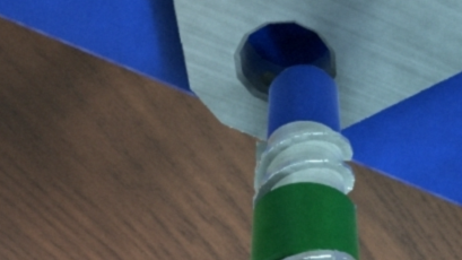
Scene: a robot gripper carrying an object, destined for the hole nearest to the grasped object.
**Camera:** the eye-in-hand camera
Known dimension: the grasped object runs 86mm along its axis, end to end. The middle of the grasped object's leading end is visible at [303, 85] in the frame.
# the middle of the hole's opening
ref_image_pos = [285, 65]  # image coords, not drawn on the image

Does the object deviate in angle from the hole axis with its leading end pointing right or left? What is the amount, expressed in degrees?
Left, 3.8°
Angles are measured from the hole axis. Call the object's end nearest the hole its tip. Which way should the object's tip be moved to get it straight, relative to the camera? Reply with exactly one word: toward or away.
away
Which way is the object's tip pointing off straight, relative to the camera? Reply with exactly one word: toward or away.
toward
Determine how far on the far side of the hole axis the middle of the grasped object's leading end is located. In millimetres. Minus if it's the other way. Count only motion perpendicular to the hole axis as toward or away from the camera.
+3.1
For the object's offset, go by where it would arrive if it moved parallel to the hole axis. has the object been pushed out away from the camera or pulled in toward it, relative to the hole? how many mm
pushed out away from the camera, 3.1 mm
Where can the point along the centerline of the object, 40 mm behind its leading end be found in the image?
[304, 220]
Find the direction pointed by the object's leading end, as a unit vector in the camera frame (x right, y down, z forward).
[-0.05, -0.70, 0.72]
